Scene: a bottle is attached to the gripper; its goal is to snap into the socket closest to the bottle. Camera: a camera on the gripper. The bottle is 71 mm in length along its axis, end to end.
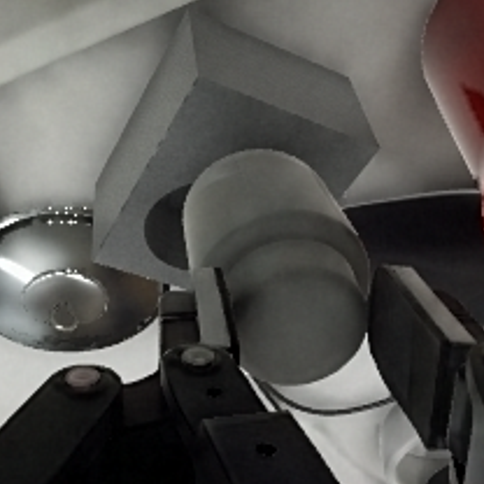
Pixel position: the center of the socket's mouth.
(209, 228)
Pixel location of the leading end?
(254, 213)
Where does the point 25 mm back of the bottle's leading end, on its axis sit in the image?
(267, 244)
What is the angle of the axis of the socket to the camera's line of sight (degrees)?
43
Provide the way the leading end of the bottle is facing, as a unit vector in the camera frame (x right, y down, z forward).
[-0.01, -0.33, 0.94]
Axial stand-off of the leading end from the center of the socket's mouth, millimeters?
20.8 mm
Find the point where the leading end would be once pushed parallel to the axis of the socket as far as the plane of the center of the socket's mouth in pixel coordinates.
(246, 171)
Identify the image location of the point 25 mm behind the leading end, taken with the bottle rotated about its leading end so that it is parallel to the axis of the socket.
(267, 272)
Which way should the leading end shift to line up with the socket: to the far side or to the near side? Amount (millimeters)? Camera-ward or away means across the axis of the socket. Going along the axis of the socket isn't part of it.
22.5 mm to the far side
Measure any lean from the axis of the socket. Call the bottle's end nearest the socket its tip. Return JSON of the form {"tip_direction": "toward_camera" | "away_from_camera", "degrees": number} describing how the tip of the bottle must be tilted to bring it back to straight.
{"tip_direction": "toward_camera", "degrees": 21}
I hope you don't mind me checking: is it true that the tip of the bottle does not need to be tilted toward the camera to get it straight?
No
